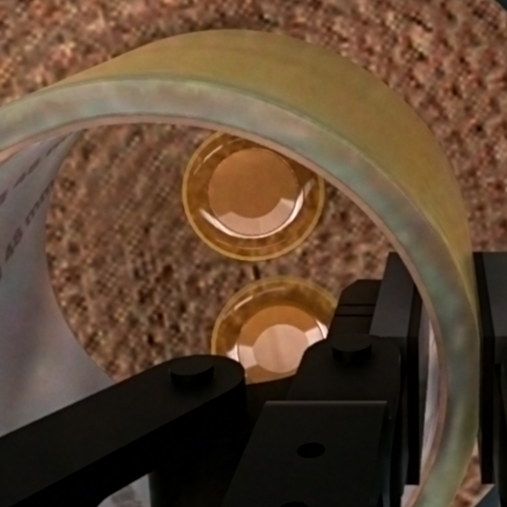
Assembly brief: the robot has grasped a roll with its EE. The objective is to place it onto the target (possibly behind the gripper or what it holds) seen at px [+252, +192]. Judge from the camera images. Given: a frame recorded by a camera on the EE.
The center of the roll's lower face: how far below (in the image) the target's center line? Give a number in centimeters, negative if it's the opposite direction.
+1.1

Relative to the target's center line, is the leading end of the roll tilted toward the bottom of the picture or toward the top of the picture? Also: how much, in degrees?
Up, 12 degrees

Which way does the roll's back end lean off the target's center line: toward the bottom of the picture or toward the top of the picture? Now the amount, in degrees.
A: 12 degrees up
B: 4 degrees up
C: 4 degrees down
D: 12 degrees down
D

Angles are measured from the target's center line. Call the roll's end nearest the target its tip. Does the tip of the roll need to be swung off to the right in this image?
No.
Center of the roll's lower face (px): [244, 256]
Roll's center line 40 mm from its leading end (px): [191, 348]
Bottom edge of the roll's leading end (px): [256, 457]
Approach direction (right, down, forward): [-0.15, -0.05, 0.99]
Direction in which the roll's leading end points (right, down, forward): [-0.03, -0.25, 0.97]
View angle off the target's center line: 7 degrees

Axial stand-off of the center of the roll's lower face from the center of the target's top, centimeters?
Can't tell exactly when looking along the axis: roughly 0.1 to 2.2 cm. A side view would settle it.
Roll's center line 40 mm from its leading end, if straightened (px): [221, 297]
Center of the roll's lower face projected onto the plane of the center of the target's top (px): [251, 243]
